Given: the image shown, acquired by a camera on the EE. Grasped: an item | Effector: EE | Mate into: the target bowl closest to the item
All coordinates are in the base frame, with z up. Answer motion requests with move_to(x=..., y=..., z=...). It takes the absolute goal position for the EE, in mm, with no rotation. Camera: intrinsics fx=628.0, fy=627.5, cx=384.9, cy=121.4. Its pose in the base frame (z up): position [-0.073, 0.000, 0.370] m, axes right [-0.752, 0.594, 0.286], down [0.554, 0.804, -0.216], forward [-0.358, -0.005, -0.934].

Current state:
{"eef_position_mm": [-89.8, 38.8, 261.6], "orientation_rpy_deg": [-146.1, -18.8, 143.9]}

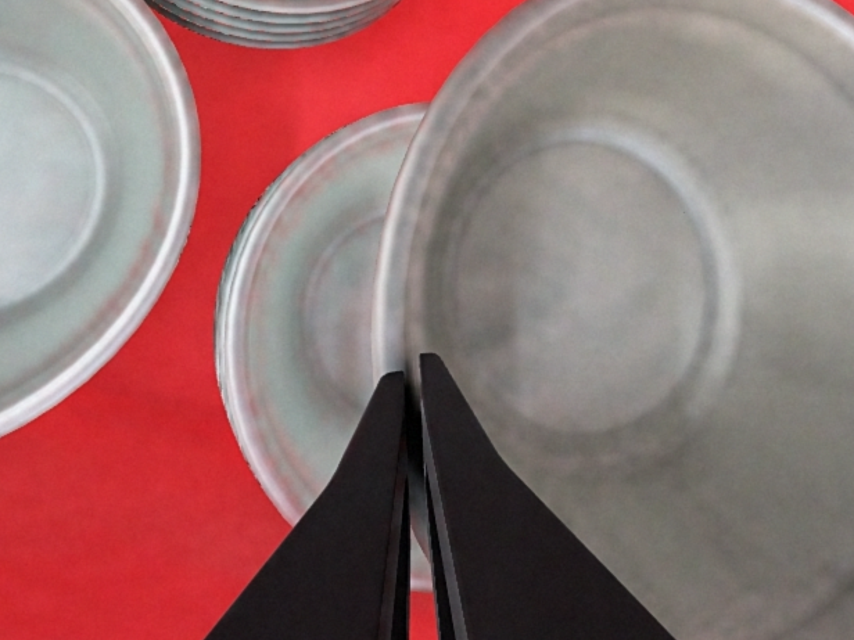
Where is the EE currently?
[-89.8, 38.8, 261.6]
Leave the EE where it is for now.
move_to(x=-89.8, y=38.8, z=261.6)
